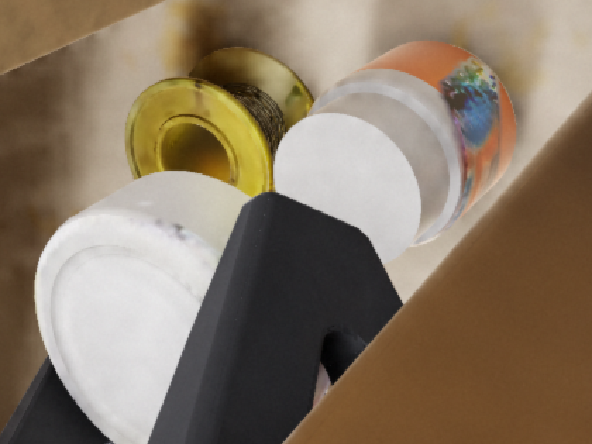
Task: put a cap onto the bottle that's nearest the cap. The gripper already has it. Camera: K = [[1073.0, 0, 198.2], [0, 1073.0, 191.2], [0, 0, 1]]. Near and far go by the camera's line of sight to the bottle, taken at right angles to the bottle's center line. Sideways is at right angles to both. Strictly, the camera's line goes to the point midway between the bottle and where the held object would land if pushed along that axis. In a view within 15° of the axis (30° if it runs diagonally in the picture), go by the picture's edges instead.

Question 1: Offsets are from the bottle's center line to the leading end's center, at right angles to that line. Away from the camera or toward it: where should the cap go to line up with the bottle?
Away from it
